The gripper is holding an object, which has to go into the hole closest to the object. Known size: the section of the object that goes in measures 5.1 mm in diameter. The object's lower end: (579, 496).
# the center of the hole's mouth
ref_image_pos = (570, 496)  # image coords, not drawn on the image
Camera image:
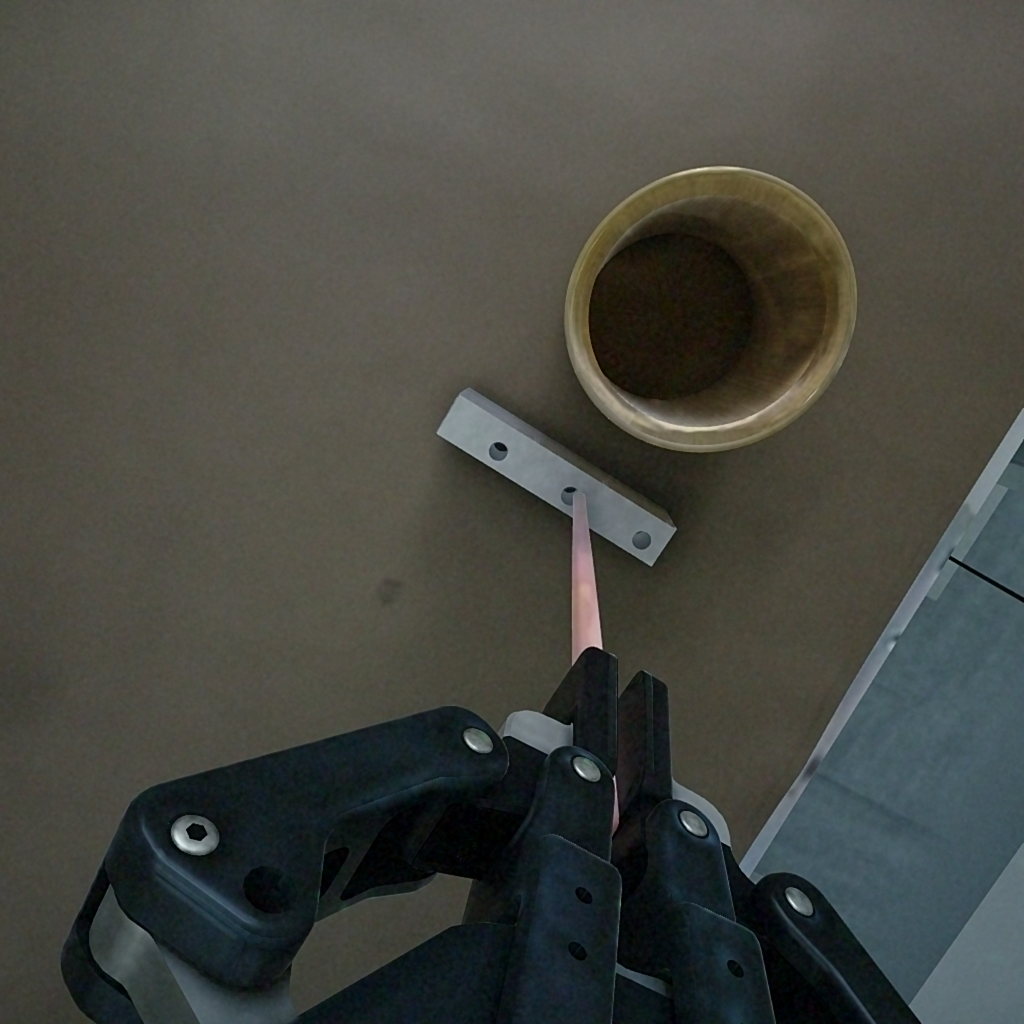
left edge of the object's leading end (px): (573, 496)
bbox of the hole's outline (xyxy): [560, 486, 579, 505]
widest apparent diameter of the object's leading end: 12 px
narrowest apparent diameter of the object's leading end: 11 px
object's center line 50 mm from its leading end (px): (580, 532)
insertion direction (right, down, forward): [0.05, -0.19, 0.98]
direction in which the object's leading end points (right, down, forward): [0.05, -0.26, 0.96]
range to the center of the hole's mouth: 37.8 cm
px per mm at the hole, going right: 2.6

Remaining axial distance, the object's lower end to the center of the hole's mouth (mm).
Can't tell exactly when looking along the axis: probably 0 to 24 mm. A look from the side would settle it.
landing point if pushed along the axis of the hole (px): (578, 495)

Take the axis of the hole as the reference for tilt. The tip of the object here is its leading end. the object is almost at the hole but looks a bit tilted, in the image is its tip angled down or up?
its tip is angled up.

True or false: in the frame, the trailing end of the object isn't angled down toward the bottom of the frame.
False

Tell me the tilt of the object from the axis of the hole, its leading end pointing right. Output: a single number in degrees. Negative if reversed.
0
